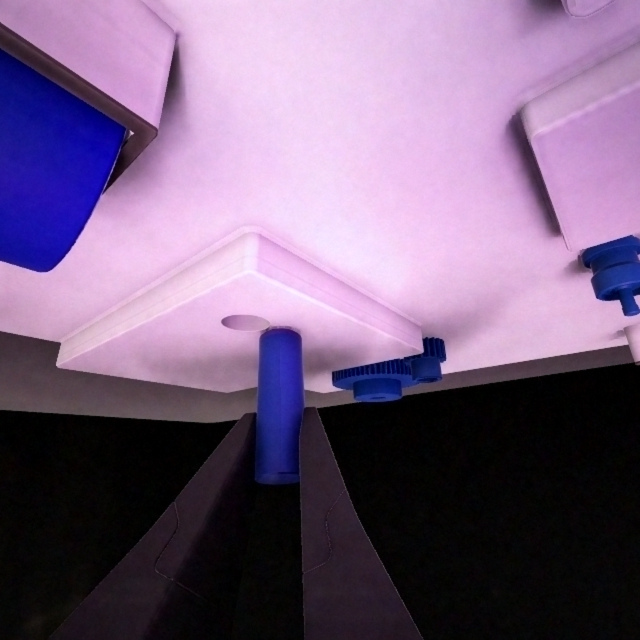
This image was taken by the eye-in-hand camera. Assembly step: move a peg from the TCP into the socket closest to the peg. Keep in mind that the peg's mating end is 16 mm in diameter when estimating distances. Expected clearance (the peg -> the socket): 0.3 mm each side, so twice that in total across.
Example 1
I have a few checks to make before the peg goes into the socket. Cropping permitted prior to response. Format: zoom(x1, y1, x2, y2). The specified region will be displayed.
zoom(170, 240, 430, 500)
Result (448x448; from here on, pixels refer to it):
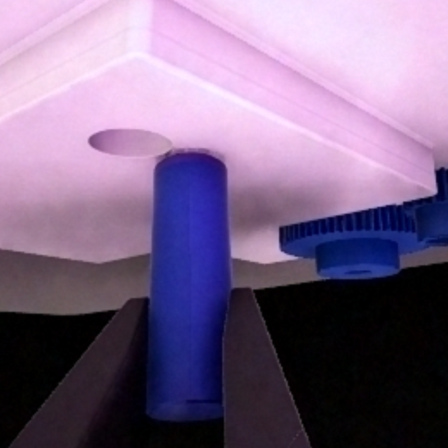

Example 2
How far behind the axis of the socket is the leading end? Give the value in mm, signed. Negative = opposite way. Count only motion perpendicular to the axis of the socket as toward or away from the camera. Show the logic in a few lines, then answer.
Leading end at x=190, y=170, socket at x=130, y=144
Gap along the axis ≈ 2.9 mm
Pushed straight in, it lands at x=190, y=158
Its miss has a component of 11.8 px away from the viewer
Scale that way ≈ 1.59 px/mm
Offset = 11.8 / 1.59 = 7.4 mm
Final answer: 7.4

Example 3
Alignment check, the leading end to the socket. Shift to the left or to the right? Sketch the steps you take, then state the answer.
Leading end at x=190, y=170, socket at x=130, y=144
Gap along the axis ≈ 2.9 mm
Pushed straight in, it lands at x=190, y=158
Its miss has a component of 60.7 px to the right
Scale that way ≈ 4.75 px/mm
Offset = 60.7 / 4.75 = 12.8 mm
Final answer: Left

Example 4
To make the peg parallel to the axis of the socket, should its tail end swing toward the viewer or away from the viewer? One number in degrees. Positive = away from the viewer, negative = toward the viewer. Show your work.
If it were straight, the peg would be seen about 72° from end-on
It's seen about 59° from end-on
Its tail end leans 72 - 59 = 13° toward the viewer, so its leading end points away from the viewer
Final answer: 13
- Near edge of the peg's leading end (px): x=192, y=150
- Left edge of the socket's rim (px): x=88, y=142
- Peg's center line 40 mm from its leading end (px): x=191, y=358
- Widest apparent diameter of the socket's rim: 83 px
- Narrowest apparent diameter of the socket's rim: 28 px
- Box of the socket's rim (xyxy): [88, 129, 171, 158]
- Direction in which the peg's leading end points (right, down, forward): [-0.07, -0.82, 0.56]
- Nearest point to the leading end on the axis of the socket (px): x=129, y=157
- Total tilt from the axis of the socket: 13 degrees
